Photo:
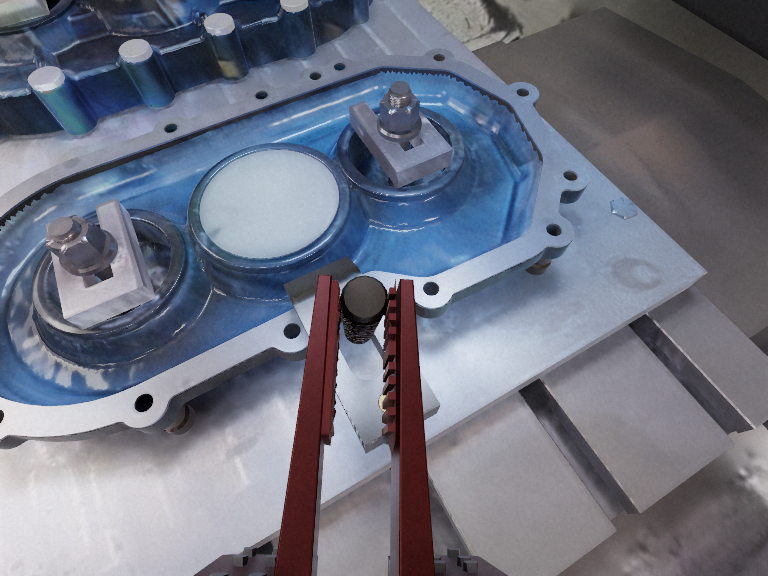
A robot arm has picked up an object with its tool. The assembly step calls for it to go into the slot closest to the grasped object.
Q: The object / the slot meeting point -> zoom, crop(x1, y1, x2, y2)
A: crop(270, 210, 480, 420)
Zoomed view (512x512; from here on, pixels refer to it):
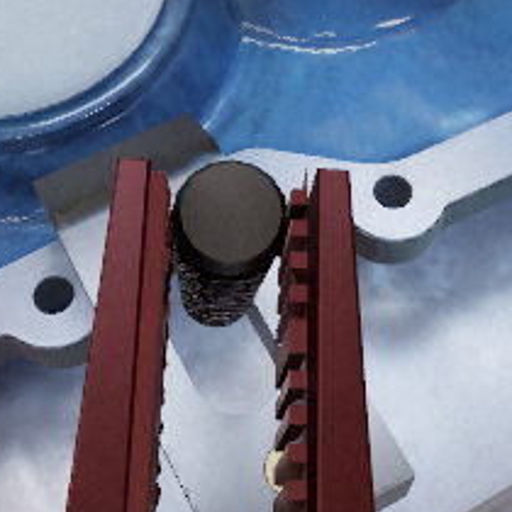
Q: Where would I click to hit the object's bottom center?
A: [216, 290]
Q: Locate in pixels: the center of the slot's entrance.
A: [205, 307]
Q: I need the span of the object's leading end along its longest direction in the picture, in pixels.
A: 74
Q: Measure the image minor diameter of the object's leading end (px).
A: 72
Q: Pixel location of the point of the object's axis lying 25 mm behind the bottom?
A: [219, 274]
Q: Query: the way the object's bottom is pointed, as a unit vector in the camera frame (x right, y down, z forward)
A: [-0.08, 0.21, 0.98]
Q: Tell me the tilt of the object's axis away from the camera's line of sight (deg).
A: 7
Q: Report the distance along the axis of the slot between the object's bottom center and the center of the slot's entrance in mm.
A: 4 mm
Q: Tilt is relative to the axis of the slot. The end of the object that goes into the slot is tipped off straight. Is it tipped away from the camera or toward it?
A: away
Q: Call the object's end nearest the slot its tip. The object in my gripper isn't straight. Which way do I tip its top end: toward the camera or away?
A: Away from the camera.
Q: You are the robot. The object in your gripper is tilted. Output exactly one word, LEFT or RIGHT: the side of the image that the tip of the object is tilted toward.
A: LEFT
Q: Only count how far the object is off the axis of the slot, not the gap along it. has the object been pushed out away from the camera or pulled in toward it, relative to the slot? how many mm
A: pushed out away from the camera, 1 mm
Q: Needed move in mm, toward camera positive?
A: 1 mm
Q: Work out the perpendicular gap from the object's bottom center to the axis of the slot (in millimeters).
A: 3
